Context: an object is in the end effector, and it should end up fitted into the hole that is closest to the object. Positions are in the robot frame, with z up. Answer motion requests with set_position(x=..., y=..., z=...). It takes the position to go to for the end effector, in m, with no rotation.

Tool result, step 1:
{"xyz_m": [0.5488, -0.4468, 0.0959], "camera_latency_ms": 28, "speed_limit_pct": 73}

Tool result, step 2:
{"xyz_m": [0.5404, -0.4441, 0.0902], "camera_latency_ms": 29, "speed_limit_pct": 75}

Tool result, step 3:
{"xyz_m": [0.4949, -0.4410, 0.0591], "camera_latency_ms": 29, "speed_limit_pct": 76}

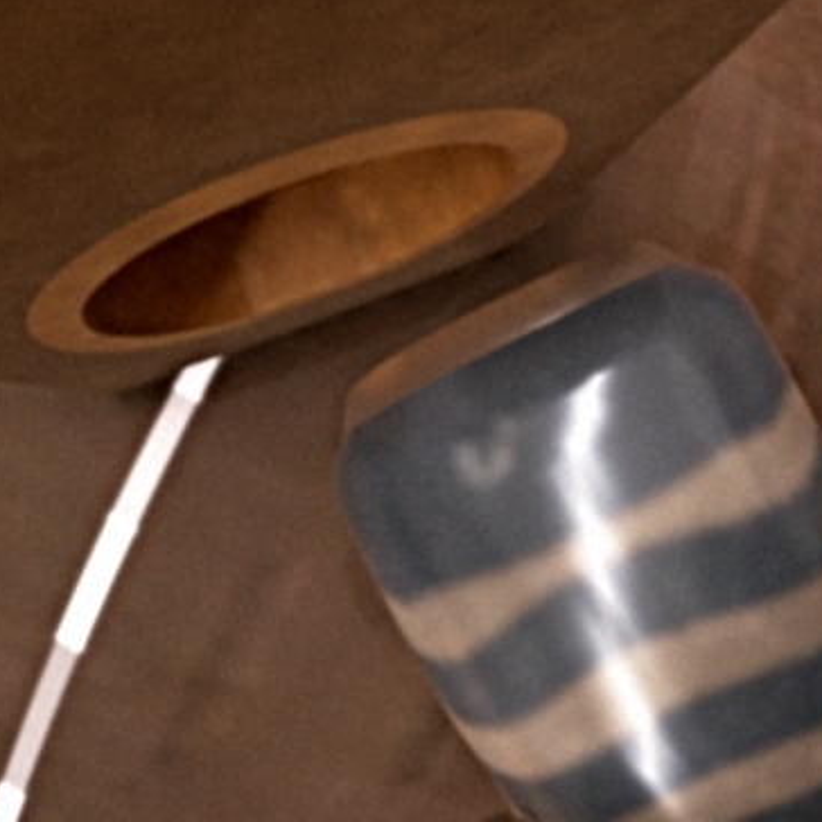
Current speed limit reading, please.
76%
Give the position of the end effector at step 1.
[0.5488, -0.4468, 0.0959]
